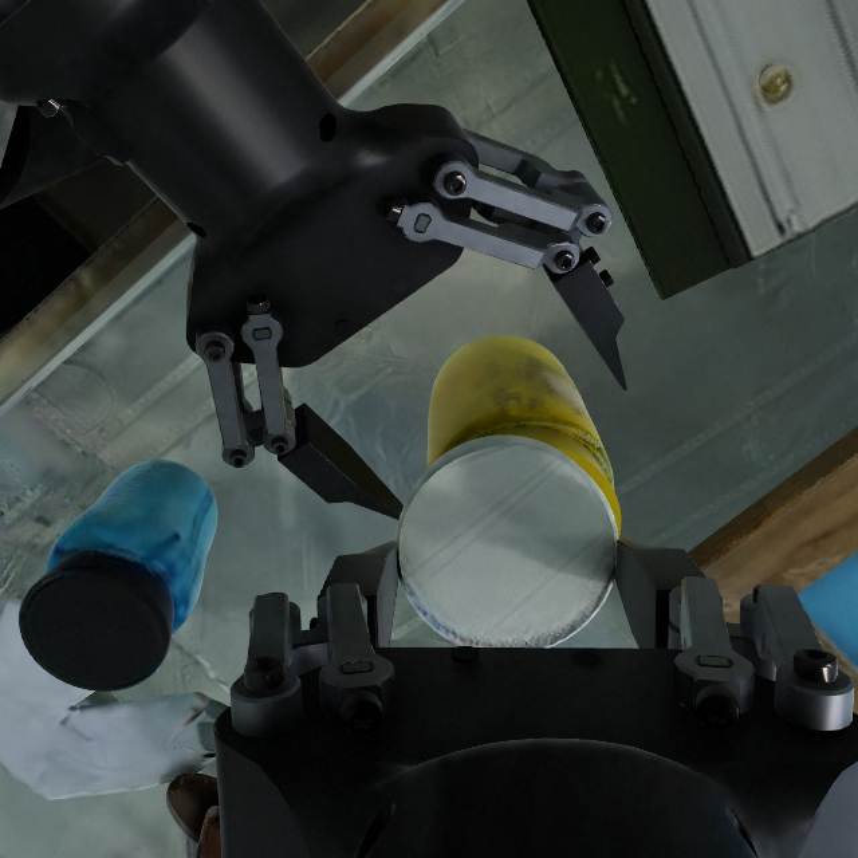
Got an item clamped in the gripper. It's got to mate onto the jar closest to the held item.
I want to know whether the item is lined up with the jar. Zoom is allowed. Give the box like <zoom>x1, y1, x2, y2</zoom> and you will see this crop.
<zoom>250, 290, 710, 750</zoom>
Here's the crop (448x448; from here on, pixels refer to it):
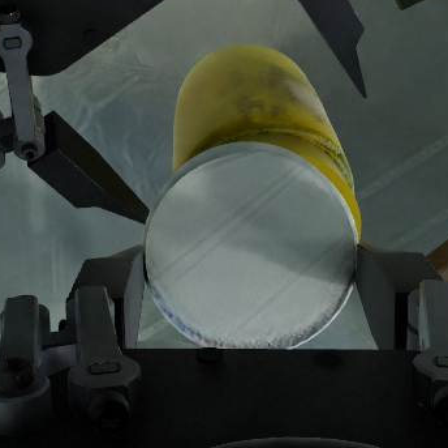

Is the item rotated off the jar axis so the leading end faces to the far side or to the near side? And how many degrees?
far side, 13°

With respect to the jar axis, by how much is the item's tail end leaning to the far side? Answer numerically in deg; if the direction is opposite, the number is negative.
-13

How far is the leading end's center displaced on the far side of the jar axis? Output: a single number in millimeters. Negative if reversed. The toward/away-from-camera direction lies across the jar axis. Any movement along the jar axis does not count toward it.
-3.5

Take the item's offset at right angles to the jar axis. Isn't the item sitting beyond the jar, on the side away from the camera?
No

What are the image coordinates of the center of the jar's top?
(270, 232)

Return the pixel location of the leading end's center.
(247, 238)

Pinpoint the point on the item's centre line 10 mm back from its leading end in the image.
(248, 249)

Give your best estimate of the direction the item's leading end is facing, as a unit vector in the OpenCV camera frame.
[0.05, -0.18, 0.98]

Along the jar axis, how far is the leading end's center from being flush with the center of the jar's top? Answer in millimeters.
7.1 mm

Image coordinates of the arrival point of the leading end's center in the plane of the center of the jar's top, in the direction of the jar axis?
(245, 226)

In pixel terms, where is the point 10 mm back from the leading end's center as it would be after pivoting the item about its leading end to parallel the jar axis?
(249, 257)

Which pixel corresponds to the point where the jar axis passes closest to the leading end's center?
(273, 245)
